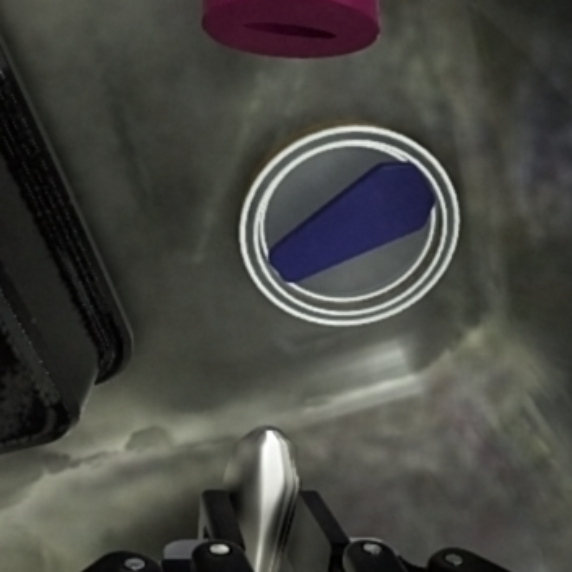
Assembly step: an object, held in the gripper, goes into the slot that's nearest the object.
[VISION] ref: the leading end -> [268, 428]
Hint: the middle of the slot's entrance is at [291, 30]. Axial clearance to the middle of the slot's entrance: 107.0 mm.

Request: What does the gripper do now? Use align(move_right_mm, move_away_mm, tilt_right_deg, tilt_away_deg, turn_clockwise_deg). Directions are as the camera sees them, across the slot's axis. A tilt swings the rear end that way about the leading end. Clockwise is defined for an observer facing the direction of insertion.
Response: align(2.1, -5.0, 1, 2, 0)

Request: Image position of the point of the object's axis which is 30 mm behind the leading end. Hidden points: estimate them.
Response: [256, 528]

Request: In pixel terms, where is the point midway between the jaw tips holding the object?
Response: [257, 520]

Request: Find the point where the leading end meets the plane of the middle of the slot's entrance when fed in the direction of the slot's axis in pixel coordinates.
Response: [282, 36]
